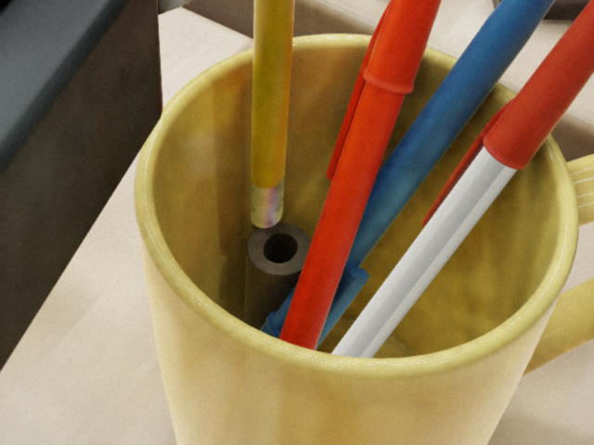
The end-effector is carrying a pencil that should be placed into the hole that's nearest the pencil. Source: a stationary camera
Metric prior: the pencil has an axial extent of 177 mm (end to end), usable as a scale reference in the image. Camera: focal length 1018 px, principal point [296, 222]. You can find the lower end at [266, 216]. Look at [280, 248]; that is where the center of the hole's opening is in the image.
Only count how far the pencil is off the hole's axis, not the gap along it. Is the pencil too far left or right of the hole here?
left

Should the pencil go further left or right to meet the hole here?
right

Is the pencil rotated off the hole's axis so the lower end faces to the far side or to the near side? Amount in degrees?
0°

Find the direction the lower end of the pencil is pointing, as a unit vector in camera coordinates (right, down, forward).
[-0.05, 0.63, 0.77]

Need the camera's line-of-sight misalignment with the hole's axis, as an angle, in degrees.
38°

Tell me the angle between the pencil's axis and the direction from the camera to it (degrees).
40°

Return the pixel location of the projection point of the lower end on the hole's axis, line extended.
[282, 218]

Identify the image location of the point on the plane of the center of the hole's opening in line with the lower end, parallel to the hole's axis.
[264, 246]

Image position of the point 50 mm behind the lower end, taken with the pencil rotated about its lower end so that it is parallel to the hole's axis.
[275, 56]
